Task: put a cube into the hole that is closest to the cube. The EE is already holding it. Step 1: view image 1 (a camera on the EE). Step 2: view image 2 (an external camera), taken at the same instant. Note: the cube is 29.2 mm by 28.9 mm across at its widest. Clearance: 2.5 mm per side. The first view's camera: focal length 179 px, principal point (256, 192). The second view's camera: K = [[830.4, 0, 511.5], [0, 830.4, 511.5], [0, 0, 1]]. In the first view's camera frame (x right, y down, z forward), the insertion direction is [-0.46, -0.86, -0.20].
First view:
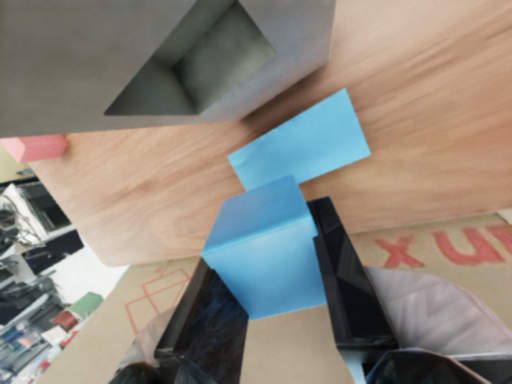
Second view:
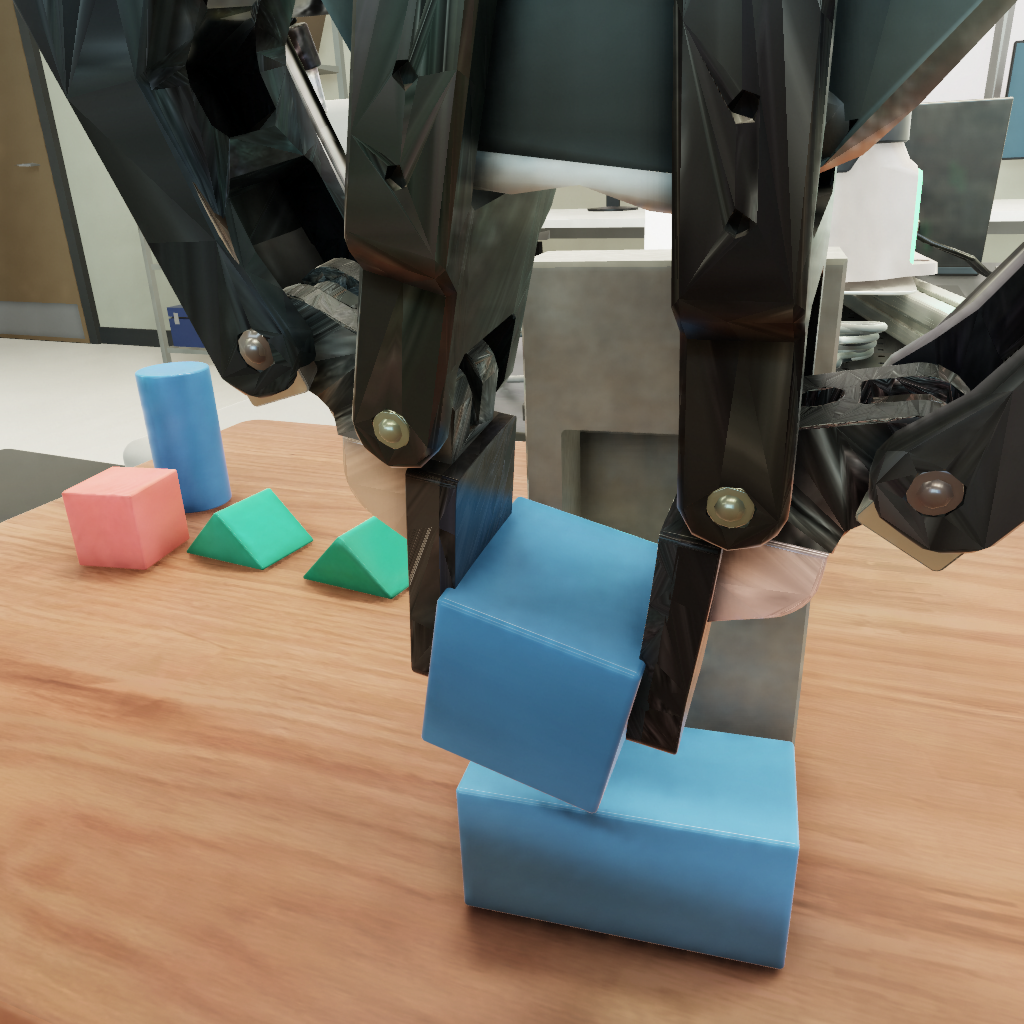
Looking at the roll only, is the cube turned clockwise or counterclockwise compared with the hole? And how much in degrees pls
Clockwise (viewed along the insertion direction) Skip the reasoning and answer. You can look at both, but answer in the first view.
clockwise, 14°
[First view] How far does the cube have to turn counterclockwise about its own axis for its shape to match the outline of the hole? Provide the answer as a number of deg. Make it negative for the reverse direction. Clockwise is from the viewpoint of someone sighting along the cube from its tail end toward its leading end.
+14
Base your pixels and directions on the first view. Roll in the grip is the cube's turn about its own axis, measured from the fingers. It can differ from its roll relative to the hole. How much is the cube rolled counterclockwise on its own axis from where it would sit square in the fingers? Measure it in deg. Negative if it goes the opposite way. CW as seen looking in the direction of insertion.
-6
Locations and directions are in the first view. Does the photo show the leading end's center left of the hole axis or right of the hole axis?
left
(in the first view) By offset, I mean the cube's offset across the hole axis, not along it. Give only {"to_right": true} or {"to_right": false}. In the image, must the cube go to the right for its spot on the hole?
{"to_right": true}
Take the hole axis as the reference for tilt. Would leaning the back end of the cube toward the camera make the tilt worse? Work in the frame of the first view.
No
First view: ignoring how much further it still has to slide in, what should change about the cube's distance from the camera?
make it closer
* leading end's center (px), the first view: (254, 205)
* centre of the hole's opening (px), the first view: (203, 79)
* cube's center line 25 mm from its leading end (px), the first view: (283, 262)
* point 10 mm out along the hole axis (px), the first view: (223, 117)
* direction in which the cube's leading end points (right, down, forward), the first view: [-0.41, -0.83, -0.37]
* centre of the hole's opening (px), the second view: (643, 513)
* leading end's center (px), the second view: (584, 591)
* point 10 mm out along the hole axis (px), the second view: (635, 532)
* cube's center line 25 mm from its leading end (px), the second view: (531, 689)
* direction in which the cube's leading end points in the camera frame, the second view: [0.38, -0.49, 0.79]
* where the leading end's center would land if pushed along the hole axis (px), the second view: (620, 512)
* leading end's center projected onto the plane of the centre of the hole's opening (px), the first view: (191, 90)
